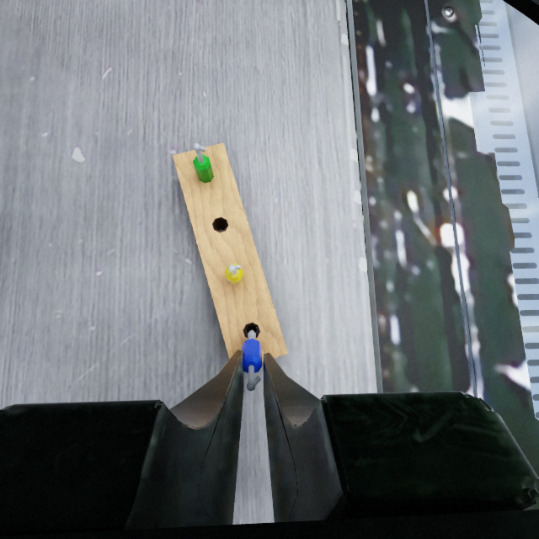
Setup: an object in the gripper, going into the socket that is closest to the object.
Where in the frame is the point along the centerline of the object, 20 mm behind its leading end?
[251, 349]
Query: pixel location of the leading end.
[251, 331]
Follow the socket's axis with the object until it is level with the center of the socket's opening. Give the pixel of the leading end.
[251, 331]
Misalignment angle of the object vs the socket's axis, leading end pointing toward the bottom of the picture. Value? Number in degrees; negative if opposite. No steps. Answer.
-24.7
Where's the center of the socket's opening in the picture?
[251, 331]
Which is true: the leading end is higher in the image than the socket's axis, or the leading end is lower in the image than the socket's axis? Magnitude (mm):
0 mm
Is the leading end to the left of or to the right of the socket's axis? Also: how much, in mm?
0 mm
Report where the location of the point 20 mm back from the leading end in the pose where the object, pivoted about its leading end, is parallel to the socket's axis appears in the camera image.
[252, 332]
